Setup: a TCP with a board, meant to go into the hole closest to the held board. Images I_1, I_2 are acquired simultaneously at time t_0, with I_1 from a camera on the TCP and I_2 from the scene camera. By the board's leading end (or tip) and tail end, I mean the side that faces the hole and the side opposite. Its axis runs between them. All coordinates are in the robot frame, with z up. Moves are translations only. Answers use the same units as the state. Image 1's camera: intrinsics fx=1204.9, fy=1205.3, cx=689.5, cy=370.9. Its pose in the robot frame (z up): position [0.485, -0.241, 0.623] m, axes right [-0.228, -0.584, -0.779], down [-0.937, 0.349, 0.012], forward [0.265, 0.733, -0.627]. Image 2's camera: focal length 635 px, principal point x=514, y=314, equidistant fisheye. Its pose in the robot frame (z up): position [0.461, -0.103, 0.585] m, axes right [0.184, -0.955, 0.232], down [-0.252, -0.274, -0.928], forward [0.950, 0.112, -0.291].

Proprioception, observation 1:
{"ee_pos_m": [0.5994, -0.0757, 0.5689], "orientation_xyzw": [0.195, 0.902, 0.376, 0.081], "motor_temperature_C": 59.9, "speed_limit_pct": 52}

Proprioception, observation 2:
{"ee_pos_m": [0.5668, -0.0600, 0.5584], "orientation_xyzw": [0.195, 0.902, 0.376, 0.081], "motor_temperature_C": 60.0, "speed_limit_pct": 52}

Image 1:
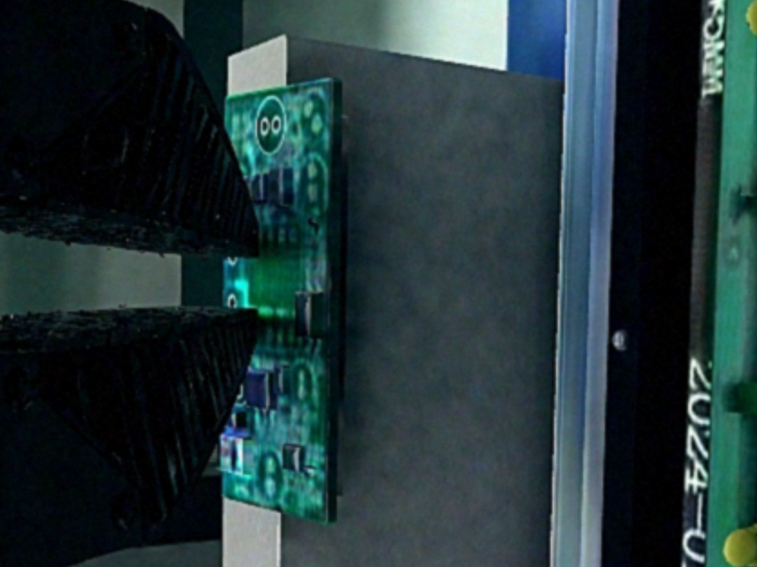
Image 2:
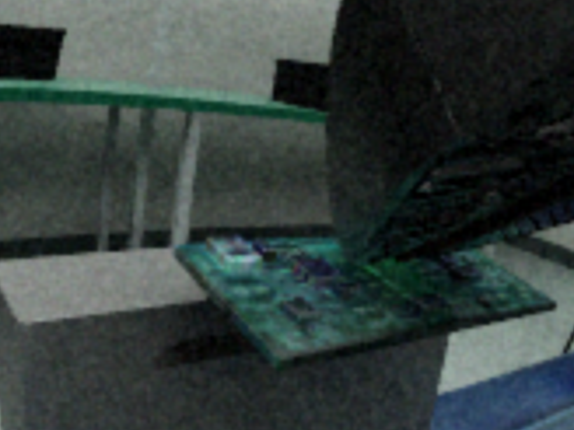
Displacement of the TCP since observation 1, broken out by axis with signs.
[-0.0326, 0.0157, -0.0105]

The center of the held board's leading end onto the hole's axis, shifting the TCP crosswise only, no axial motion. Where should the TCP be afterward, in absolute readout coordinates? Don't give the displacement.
[0.5659, -0.0596, 0.5387]

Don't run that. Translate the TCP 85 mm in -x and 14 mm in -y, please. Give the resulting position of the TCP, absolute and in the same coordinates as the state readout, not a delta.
[0.4818, -0.0740, 0.5584]

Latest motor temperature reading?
60.0 C
